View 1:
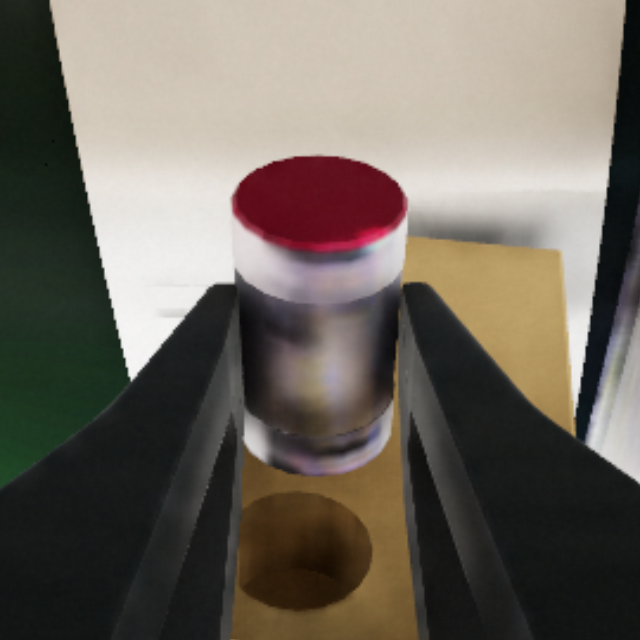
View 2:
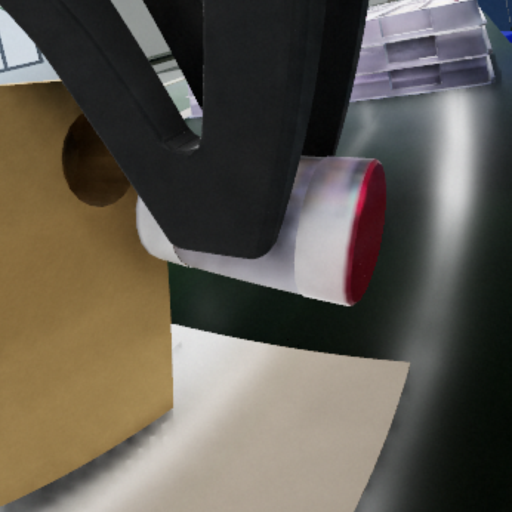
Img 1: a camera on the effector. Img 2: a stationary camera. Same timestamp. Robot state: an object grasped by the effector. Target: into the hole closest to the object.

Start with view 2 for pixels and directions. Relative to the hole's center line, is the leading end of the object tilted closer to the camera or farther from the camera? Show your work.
If it were straight, the object would be seen about 50° from end-on
It's seen about 53° from end-on
Its tail end leans 53 - 50 = 3° farther from the camera, so its leading end points closer to the camera
Answer: closer
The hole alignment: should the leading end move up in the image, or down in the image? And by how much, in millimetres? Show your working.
Leading end at (171, 203), hole at (102, 157)
Gap along the axis ≈ 17.2 mm
Pushed straight in, it lands at (104, 196)
Its miss has a component of 39.0 px down in the image
Scale that way ≈ 5.12 px/mm
Offset = 39.0 / 5.12 = 7.6 mm
Answer: 7.6 mm up
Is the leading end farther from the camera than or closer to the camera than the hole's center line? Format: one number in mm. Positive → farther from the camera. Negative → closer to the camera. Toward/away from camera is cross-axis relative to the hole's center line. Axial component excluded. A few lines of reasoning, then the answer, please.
View 2: leading end at (171, 203), hole at (102, 157)
View 1: leading end at (314, 424), hole at (297, 548)
Let g be the gap along the axis, d the offset away from view 2's camera, and s the offset downward in view 2
s ≈ 7.6 mm
In view 2 it looks 11.8 mm out along the axis: 0.65 g + 0.76 d - 0.05 s = 11.8
In view 1 it looks 1.5 mm across the axis (right is positive): -0.94 d + 0.35 s = 1.5
Solving: g = 17.3 mm, d = 1.2 mm
Answer: 1.2
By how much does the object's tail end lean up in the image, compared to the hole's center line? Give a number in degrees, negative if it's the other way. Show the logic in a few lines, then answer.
Leading end at (171, 203)
30 mm back along its center line: (344, 230)
If it were straight, that would be at (343, 213)
The difference has a component of 17.4 px down in the image
At about 7.77 px/mm, that's 17.4 / 7.77 = 2.2 mm
Its tail end leans asin(2.2 / 30) = 4° that way, so its leading end points up in the image
Answer: -4
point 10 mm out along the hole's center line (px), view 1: (298, 505)
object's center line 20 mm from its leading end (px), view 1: (317, 299)
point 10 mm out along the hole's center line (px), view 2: (138, 157)
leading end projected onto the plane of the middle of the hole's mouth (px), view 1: (310, 504)
